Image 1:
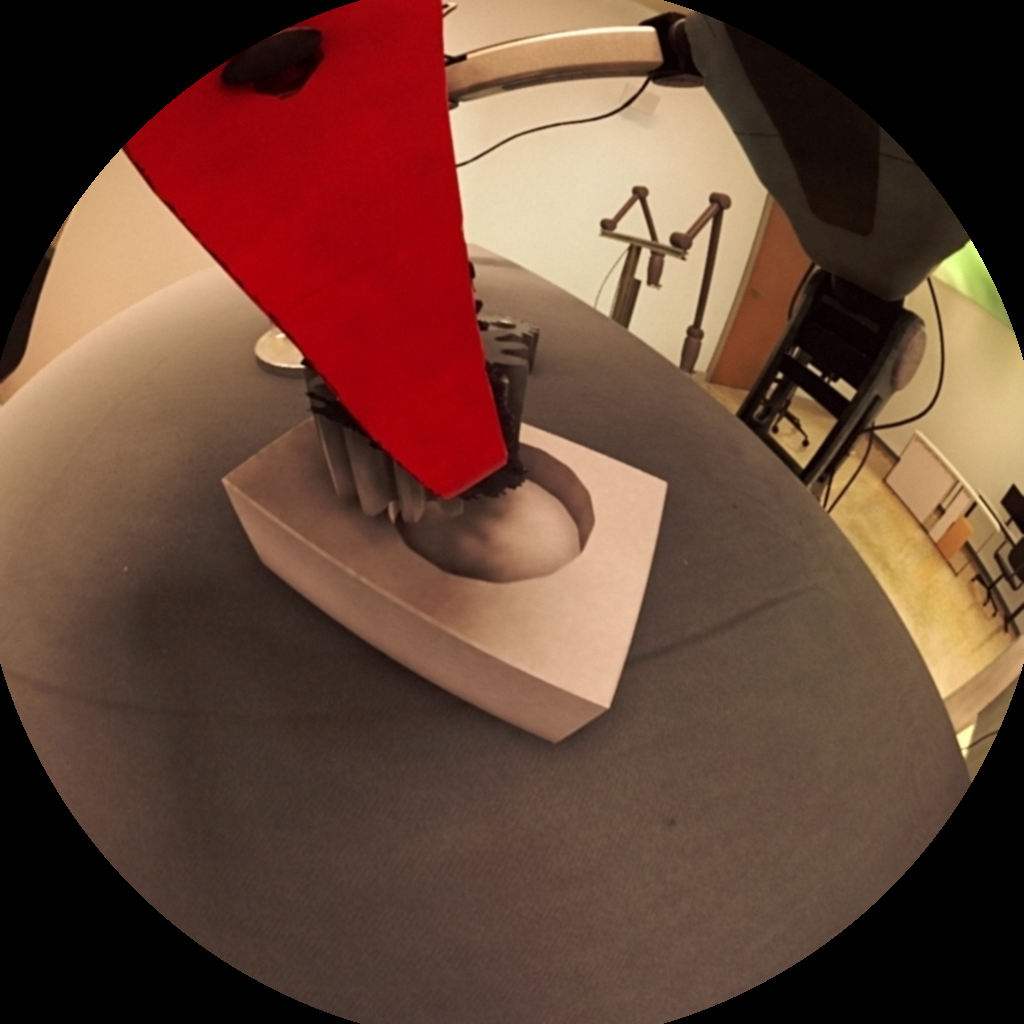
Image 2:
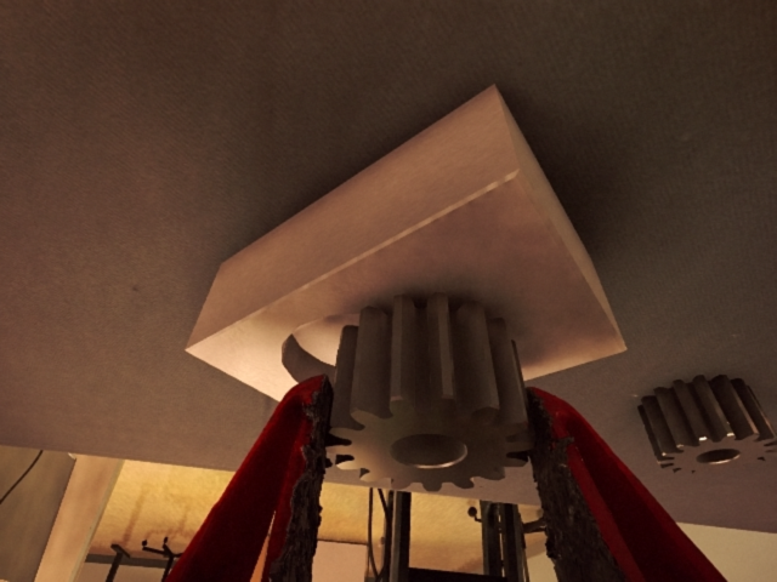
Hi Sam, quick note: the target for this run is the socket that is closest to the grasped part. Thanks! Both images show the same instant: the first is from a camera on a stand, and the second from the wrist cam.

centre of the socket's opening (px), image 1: (493, 494)
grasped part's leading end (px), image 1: (422, 452)
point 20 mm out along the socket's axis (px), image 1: (506, 412)
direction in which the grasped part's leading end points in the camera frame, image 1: [-0.10, 0.69, 0.72]
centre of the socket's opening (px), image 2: (364, 365)
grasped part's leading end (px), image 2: (425, 351)
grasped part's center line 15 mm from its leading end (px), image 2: (426, 407)
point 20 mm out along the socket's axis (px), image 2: (357, 438)
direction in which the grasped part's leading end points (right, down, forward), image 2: [0.04, -0.71, 0.71]
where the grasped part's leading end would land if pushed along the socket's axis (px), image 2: (424, 343)
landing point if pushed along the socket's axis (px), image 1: (422, 461)
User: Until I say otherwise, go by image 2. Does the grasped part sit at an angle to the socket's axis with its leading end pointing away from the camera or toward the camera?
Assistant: away
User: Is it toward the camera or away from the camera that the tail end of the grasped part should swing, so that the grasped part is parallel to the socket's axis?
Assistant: away
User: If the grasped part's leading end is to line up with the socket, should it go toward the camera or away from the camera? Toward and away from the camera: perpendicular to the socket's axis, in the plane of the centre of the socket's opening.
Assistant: away
